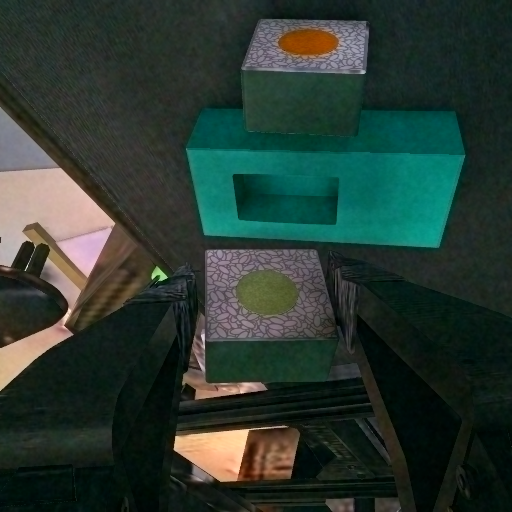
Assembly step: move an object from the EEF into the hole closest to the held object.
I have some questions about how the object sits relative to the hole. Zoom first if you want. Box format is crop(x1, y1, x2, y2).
crop(130, 150, 430, 450)
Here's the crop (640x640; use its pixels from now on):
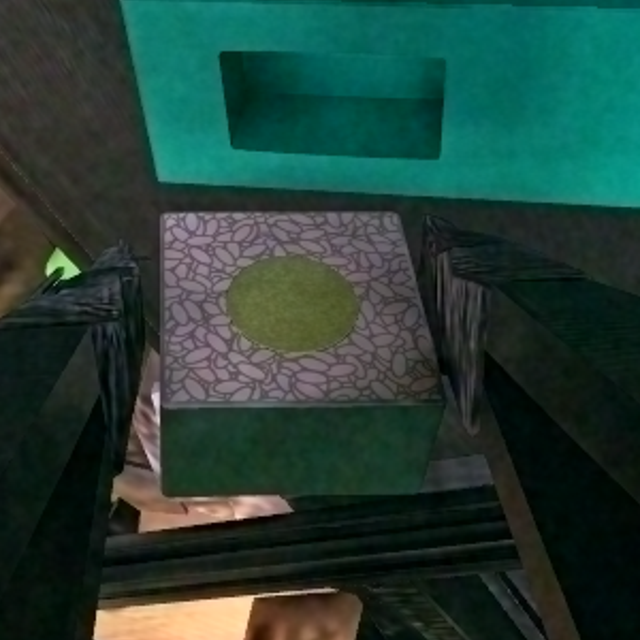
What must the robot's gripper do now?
Swing the object's rear end 12 degrees left and 5 degrees to the far side, pivoting on its leading end. Turn it 8 degrees counterclockwise, as seen from its rear end. Shift the object 5 mm right and 3 mm to the near side. Then guide it straight in.
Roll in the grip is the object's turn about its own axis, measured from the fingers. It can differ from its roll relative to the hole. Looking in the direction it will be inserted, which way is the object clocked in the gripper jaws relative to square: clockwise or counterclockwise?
Clockwise
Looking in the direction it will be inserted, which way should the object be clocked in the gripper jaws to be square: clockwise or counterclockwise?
Counterclockwise
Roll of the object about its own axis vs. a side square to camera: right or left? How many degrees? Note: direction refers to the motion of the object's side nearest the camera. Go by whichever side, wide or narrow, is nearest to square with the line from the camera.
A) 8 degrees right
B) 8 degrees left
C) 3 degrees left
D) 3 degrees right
A
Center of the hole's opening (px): (332, 106)
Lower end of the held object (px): (276, 257)
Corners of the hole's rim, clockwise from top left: (217, 49), (446, 56), (440, 161), (231, 150)
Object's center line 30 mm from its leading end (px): (292, 411)
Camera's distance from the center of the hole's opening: 18.7 cm
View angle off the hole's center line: 41 degrees
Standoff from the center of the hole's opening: 35 mm
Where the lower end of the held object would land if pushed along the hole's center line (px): (303, 114)
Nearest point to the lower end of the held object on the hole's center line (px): (308, 250)
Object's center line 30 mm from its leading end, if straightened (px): (245, 418)
